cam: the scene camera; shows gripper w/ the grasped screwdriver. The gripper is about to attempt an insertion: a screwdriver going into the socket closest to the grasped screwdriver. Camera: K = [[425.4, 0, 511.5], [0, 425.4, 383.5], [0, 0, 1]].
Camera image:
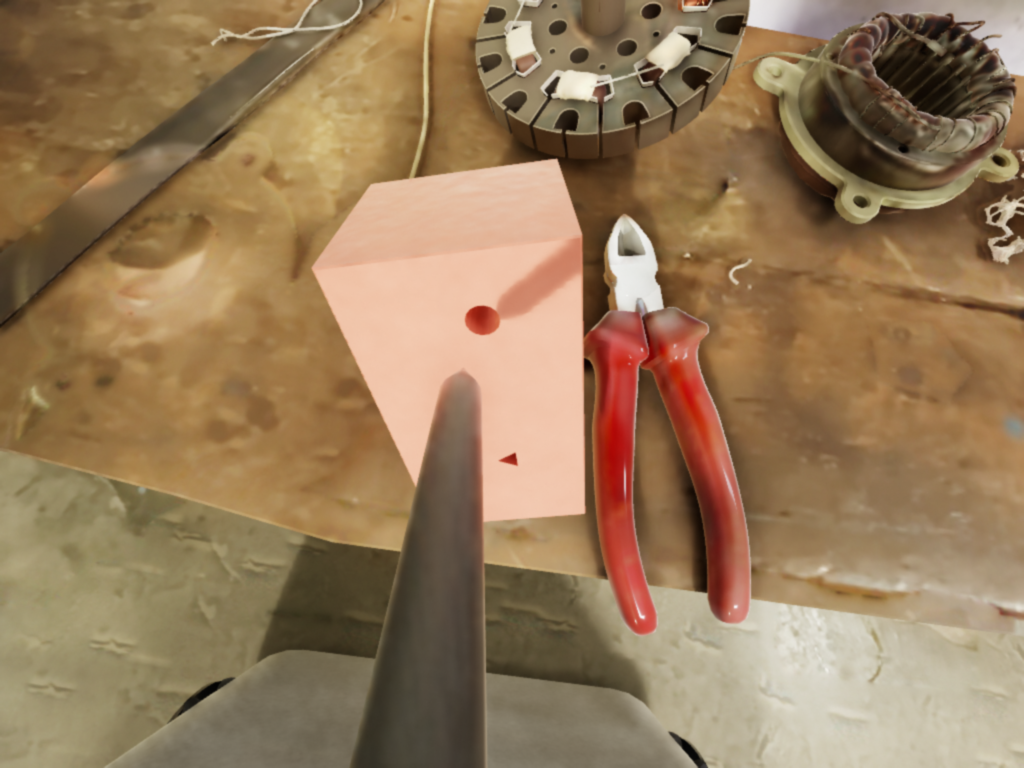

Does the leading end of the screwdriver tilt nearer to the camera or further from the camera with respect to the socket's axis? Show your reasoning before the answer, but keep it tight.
If it were straight, the screwdriver would be seen about 40° from end-on
It's seen about 18° from end-on
Its tail end leans 40 - 18 = 22° nearer to the camera, so its leading end points further from the camera
Answer: further
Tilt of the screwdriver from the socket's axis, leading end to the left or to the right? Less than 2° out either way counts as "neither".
neither
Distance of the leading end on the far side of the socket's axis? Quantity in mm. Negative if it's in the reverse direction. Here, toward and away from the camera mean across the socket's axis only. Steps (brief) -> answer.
Leading end at (463, 367), socket at (482, 320)
Gap along the axis ≈ 15.5 mm
Pushed straight in, it lands at (468, 315)
Its miss has a component of 3.6 px nearer to the camera
Scale that way ≈ 4.33 px/mm
Offset = 3.6 / 4.33 = 0.8 mm
Answer: -0.8
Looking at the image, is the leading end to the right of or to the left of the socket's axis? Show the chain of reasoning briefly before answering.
Leading end at (463, 367), socket at (482, 320)
Gap along the axis ≈ 15.5 mm
Pushed straight in, it lands at (468, 315)
Its miss has a component of 14.0 px to the left
Scale that way ≈ 5.18 px/mm
Offset = 14.0 / 5.18 = 2.7 mm
Answer: left
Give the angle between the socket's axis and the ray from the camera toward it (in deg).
34
